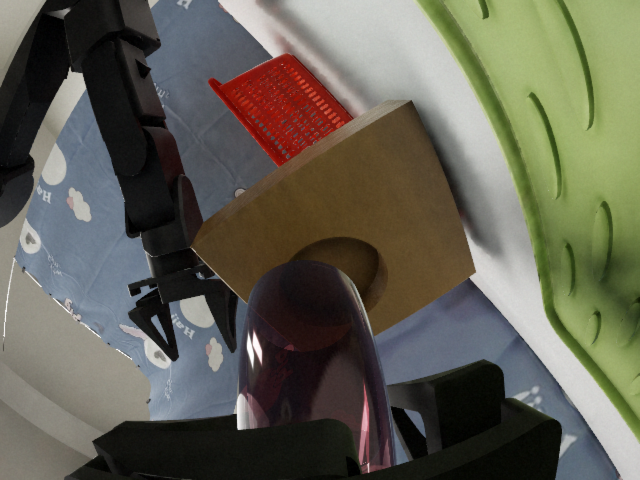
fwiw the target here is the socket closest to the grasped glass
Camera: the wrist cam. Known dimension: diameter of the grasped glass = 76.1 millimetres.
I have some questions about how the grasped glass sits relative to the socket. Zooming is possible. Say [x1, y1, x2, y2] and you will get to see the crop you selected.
[80, 140, 420, 480]
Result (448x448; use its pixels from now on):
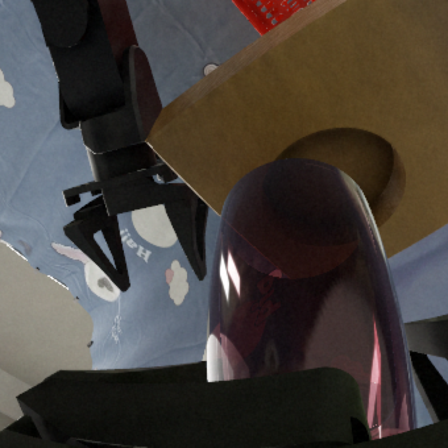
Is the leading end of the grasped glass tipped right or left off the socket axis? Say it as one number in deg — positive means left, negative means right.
-2
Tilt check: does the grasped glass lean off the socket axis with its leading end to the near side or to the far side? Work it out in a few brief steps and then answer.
Leading end at [295, 226]
50 mm back along its center line: [301, 294]
If it were straight, that would be at [308, 305]
The difference has a component of 11.2 px to the near side
At about 1.44 px/mm, that's 11.2 / 1.44 = 7.8 mm
Its rear end leans asin(7.8 / 50) = 9° that way, so its leading end points to the far side
Final answer: Far side
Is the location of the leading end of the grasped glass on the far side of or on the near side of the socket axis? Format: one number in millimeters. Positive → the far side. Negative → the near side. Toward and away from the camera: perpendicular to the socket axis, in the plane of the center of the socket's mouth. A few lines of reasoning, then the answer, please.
Leading end at [295, 226], socket at [336, 193]
Gap along the axis ≈ 11.8 mm
Pushed straight in, it lands at [293, 211]
Its miss has a component of 8.3 px to the far side
Scale that way ≈ 1.46 px/mm
Offset = 8.3 / 1.46 = 5.7 mm
Final answer: 5.7
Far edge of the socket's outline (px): [345, 243]
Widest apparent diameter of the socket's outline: 147 px
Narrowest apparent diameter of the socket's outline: 115 px
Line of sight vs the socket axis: 39°
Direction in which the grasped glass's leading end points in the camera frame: [-0.09, -0.32, 0.94]
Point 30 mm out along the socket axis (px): [348, 232]
